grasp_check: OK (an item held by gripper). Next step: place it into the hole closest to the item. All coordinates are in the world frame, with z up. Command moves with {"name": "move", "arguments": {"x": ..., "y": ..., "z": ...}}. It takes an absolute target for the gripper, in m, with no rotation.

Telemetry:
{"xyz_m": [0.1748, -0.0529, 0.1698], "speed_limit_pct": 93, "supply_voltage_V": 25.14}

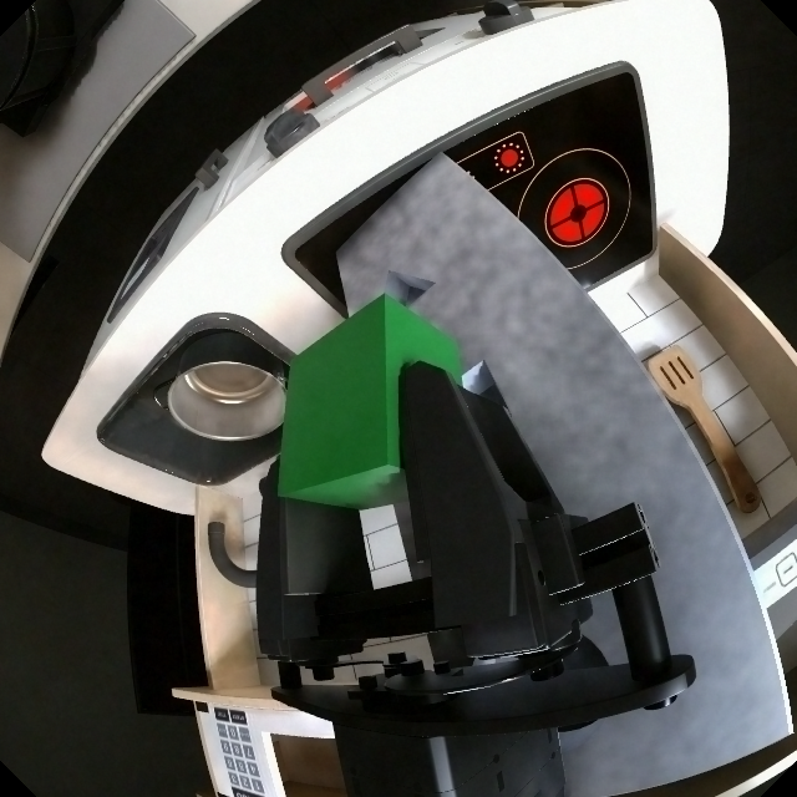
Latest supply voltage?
25.14 V
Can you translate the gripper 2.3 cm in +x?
{"name": "move", "arguments": {"x": 0.1978, "y": -0.0529, "z": 0.1698}}
